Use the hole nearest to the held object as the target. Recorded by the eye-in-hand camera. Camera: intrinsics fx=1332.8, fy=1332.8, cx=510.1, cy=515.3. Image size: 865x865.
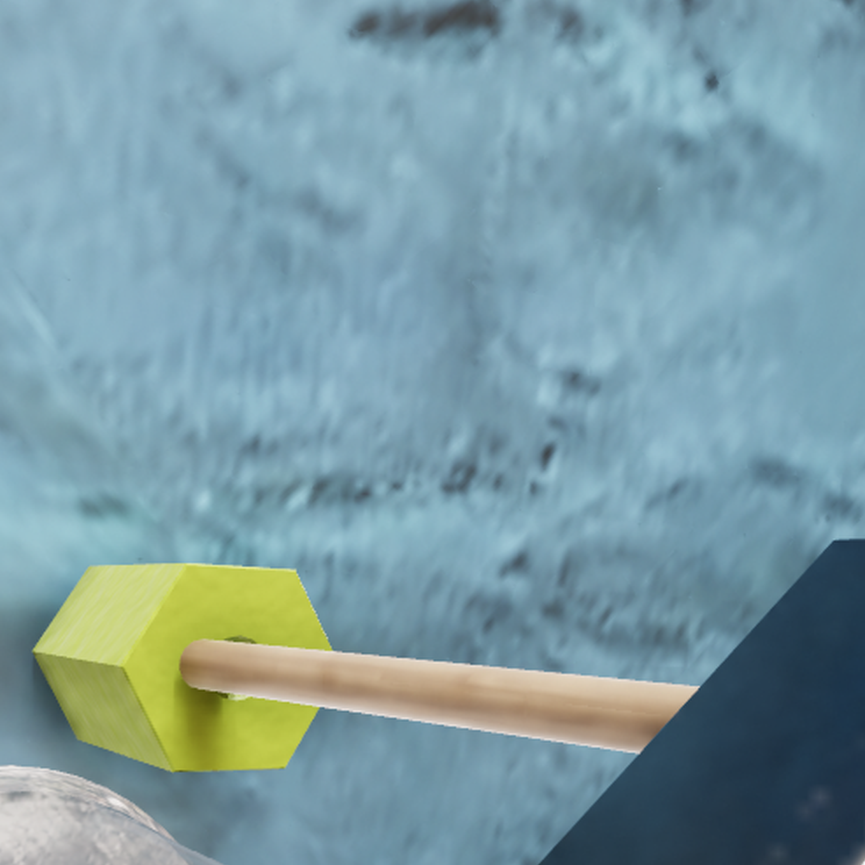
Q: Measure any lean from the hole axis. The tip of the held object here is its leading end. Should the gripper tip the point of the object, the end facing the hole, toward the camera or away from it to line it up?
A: Away from it
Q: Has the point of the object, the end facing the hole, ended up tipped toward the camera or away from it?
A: Toward the camera
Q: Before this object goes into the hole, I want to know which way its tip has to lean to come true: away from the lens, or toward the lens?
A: Away from the lens
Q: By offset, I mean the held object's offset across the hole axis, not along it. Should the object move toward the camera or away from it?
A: away
